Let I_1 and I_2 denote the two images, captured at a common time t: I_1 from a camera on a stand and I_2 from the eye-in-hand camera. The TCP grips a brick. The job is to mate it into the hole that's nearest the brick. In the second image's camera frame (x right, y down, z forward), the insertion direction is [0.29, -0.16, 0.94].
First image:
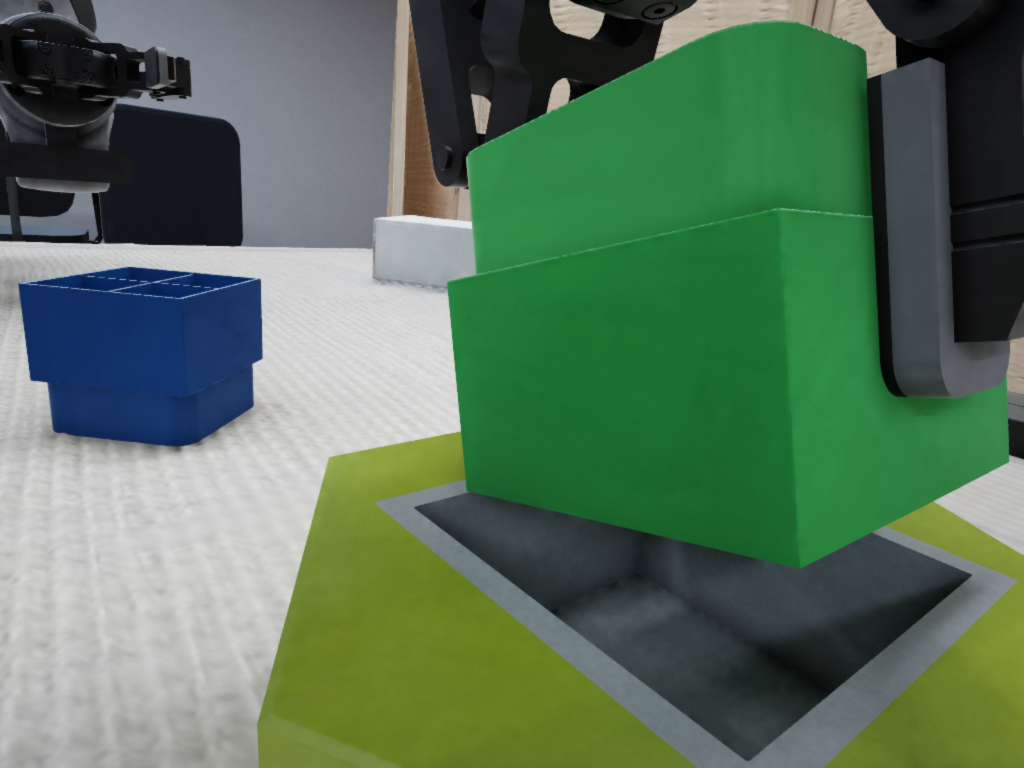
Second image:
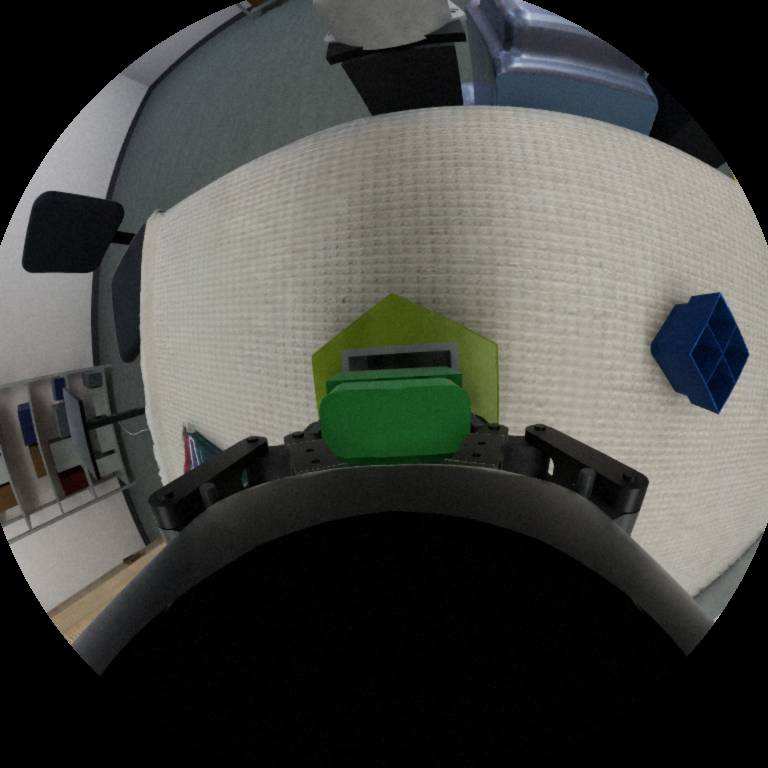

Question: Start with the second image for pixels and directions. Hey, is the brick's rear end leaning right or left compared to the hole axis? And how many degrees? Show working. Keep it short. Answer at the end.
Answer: Leading end at [395, 420]
50 mm back along its center line: [397, 453]
If it were straight, that would be at [366, 453]
The difference has a component of 29.2 px right
At about 2.22 px/mm, that's 29.2 / 2.22 = 13.2 mm
Its rear end leans asin(13.2 / 50) = 15° that way, so its leading end points left
Answer: 15 degrees right
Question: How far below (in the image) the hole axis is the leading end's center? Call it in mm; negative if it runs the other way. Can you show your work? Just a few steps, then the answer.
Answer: Leading end at [395, 420], hole at [400, 405]
Gap along the axis ≈ 10.2 mm
Pushed straight in, it lands at [399, 416]
Its miss has a component of 11.0 px down in the image
Scale that way ≈ 1.53 px/mm
Offset = 11.0 / 1.53 = 7.2 mm
Answer: 7.2
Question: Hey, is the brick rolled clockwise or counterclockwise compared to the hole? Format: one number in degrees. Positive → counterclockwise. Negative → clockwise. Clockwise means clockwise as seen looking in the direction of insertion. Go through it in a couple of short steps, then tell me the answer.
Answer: Across its leading end, its midline runs from [344, 422] to [447, 417]
Matched to the hole, that would run from [344, 424] to [447, 416]
So it's rolled about 1° clockwise
Answer: -1
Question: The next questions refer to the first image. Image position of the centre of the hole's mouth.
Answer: [683, 539]
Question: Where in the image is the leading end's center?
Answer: [723, 476]
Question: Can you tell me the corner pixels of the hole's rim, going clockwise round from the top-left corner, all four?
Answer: [412, 507], [656, 442], [973, 574], [747, 763]
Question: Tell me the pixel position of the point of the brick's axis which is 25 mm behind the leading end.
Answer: [713, 328]
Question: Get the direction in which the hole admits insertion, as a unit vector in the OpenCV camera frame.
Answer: [-0.08, 0.96, 0.28]
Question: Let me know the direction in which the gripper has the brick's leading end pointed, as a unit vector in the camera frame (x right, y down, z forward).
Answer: [0.08, 0.99, 0.07]
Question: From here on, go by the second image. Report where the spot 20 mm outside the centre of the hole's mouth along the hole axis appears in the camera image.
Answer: [392, 413]
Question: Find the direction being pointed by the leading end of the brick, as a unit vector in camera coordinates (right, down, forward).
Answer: [0.03, -0.16, 0.99]
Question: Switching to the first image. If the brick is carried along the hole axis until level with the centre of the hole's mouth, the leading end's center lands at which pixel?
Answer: [713, 531]
